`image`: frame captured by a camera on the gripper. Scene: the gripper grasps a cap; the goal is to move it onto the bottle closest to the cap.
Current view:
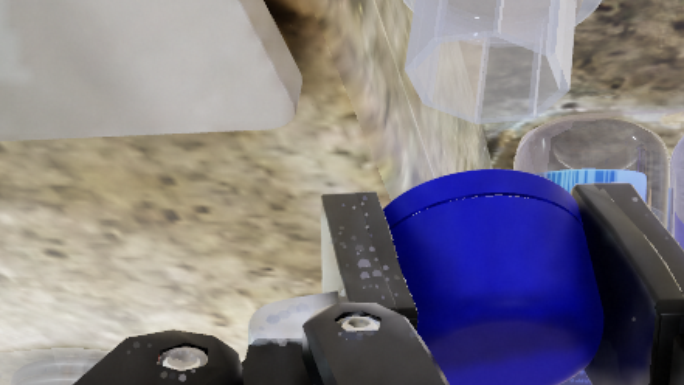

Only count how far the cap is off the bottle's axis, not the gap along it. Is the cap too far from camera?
Yes

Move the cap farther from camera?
No

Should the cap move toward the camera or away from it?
toward

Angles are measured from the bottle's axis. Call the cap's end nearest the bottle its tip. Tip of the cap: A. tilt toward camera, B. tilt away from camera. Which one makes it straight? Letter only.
A

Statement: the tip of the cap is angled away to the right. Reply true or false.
false

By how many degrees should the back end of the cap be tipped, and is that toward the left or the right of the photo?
13°, toward the left.

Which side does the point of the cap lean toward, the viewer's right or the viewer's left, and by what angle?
The viewer's left, 13°
